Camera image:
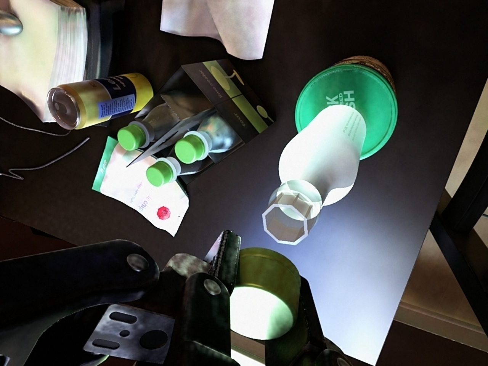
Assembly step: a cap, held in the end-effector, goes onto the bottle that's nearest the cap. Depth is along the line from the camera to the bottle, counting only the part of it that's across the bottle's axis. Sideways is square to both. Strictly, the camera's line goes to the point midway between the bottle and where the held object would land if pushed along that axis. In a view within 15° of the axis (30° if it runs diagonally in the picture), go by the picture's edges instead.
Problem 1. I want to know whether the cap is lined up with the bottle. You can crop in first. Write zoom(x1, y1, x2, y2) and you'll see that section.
zoom(170, 130, 360, 320)
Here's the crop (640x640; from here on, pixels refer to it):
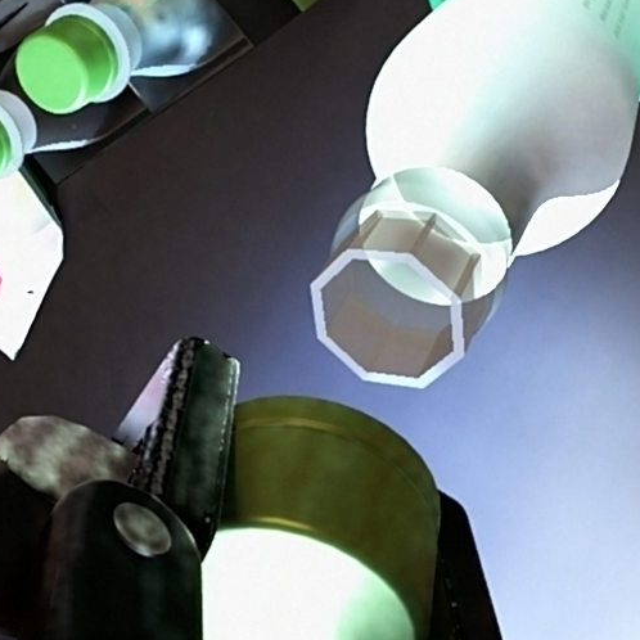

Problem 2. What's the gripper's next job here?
Swing the cap's tail end 12° left, pivoting on its leading end. Shift the cap 2.2 mm left. Then push it straight on.
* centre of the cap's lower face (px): (310, 492)
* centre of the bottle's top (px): (385, 319)
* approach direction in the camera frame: [0.41, -0.41, 0.81]
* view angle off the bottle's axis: 37°
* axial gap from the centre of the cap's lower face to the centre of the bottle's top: 33.4 mm
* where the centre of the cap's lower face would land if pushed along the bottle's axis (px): (400, 326)
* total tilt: 12°
